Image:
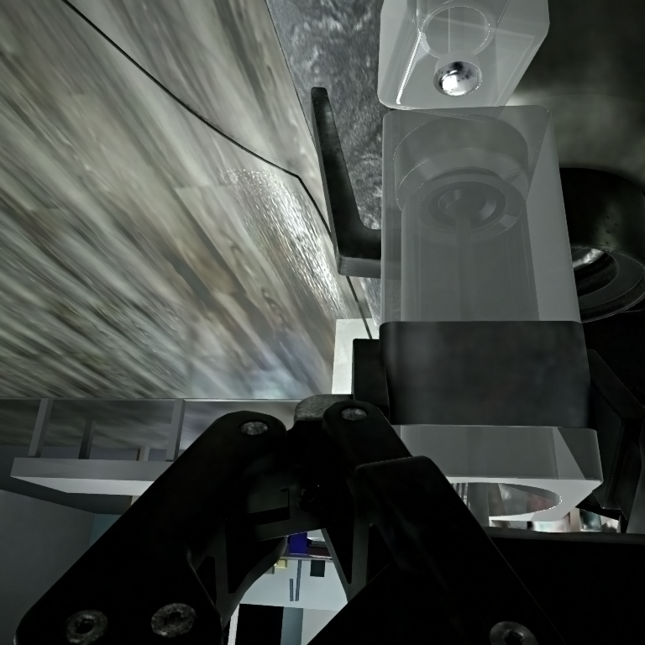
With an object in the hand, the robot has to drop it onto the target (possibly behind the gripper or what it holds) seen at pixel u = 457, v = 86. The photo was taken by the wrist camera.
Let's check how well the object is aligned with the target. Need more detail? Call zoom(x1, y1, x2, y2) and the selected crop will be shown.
zoom(320, 50, 600, 330)
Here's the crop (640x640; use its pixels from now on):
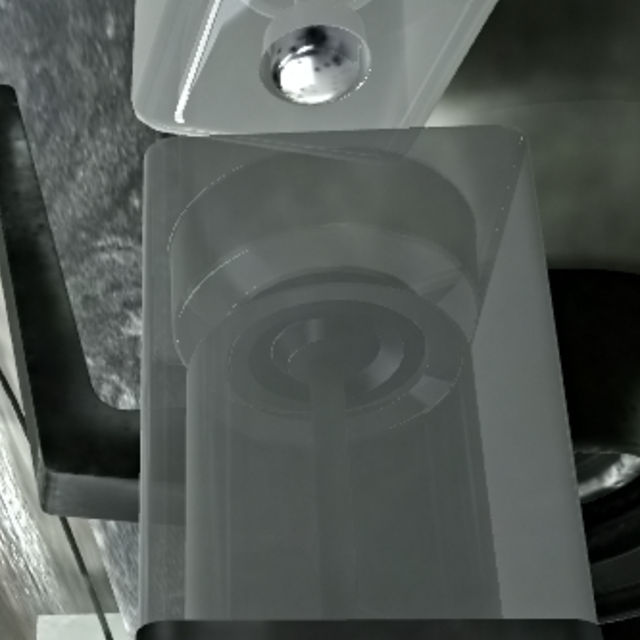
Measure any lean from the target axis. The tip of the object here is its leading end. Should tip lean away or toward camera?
toward
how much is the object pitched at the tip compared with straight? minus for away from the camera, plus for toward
-4°
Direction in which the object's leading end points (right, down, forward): [0.05, -0.89, 0.45]
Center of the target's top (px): (314, 82)
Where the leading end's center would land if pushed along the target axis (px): (316, 60)
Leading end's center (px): (319, 254)
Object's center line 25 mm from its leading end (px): (328, 405)
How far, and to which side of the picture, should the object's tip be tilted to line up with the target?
2° to the right
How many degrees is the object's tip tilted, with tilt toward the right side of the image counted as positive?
-2°
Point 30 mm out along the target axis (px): (317, 249)
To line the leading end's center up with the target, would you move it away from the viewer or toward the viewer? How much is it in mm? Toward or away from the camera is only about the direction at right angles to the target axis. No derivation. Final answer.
4.4 mm away
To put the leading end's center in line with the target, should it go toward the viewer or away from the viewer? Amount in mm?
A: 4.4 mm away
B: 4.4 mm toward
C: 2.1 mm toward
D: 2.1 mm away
A
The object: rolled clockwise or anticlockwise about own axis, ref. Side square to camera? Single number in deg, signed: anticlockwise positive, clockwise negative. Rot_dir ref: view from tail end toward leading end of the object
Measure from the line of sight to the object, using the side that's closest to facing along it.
-7
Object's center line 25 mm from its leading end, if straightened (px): (322, 413)
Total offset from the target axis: 4.5 mm
